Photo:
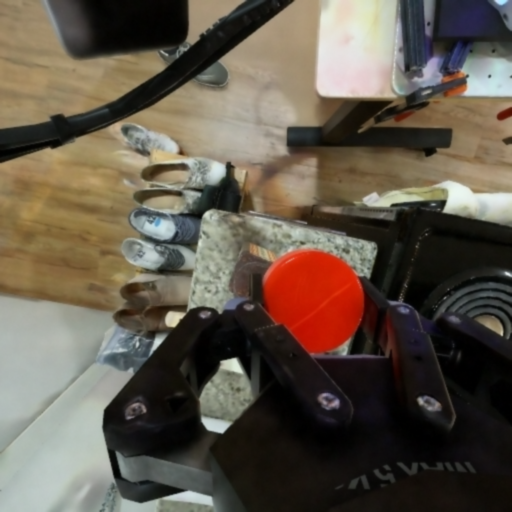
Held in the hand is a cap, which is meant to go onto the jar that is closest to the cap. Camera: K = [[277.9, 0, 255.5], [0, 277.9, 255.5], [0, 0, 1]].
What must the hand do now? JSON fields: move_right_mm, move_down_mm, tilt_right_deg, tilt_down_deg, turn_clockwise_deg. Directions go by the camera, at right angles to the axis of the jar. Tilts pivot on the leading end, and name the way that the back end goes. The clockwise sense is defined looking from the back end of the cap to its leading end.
{"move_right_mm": -29.6, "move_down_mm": 36.0, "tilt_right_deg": 0, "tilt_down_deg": 6, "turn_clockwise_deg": 0}
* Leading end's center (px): (305, 295)
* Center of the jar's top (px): (256, 289)
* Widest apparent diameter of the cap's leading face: 93 px
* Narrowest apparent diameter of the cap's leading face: 90 px
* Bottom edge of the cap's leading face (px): (305, 340)
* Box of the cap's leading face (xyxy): [259, 248, 351, 340]
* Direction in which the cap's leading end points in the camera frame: [0.00, -0.07, 1.00]
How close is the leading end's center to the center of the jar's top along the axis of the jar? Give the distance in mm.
Hard to tell from this far: about 118 to 149 mm. A closer look would help.
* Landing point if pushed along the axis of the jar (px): (284, 256)
